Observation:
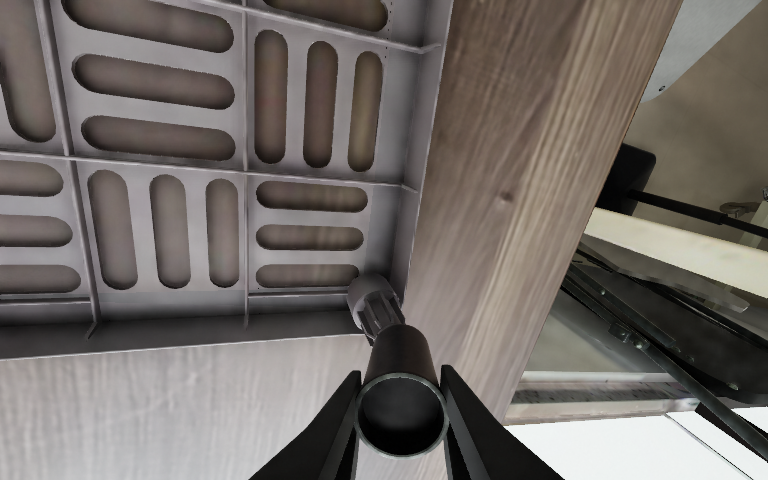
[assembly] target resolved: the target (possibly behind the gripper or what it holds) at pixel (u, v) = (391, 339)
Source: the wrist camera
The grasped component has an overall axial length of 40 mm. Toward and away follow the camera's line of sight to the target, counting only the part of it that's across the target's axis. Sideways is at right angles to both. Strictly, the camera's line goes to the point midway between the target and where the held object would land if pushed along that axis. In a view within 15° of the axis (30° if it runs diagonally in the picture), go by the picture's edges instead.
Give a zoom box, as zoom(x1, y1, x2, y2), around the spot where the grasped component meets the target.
zoom(340, 270, 500, 430)
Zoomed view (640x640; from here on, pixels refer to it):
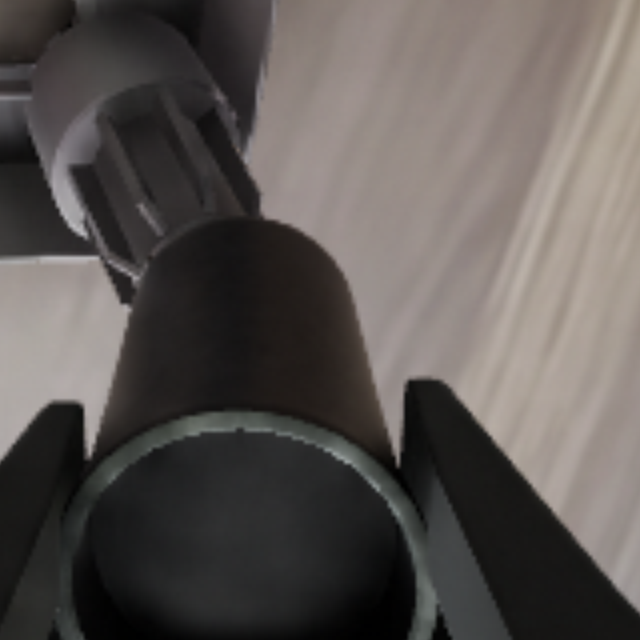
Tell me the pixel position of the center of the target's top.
[205, 276]
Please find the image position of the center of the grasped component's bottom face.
[243, 314]
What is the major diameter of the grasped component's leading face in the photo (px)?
222 px
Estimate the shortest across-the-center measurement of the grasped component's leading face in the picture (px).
206 px
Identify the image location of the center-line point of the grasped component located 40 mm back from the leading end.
[242, 591]
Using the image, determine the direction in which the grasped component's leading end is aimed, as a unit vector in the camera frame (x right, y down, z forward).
[0.05, -0.16, 0.99]
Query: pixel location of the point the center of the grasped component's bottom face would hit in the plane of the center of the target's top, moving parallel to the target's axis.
[224, 279]
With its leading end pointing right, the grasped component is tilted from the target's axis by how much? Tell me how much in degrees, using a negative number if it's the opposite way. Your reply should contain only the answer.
+14
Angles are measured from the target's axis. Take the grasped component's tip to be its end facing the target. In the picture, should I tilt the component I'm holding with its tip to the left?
Yes
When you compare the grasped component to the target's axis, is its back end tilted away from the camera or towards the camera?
Towards
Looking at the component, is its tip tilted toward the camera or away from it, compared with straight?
away
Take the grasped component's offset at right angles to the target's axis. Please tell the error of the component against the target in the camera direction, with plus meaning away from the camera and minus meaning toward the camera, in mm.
+1.6 mm
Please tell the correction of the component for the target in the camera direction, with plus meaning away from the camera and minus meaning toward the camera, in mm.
-1.6 mm
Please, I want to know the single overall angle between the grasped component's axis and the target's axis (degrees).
23°
